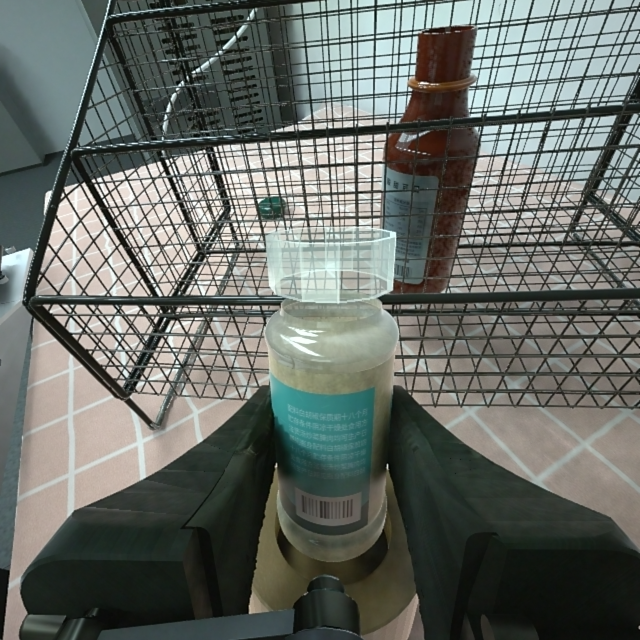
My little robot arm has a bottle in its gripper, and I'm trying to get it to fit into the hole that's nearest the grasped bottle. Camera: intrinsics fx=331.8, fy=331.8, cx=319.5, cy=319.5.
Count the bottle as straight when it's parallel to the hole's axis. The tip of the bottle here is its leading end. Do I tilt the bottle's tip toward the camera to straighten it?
No.

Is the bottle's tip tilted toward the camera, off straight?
Yes.

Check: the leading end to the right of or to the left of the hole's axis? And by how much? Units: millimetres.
Left, 0.5 mm

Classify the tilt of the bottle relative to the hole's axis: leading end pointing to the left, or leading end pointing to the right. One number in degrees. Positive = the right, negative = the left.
1.3
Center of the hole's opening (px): [332, 519]
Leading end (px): [331, 510]
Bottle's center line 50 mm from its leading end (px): [331, 393]
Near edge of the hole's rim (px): [330, 585]
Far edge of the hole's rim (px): [334, 471]
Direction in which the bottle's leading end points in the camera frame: [0.01, 0.93, 0.37]
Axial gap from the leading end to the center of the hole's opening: 5.5 mm
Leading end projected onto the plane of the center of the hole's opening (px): [331, 520]
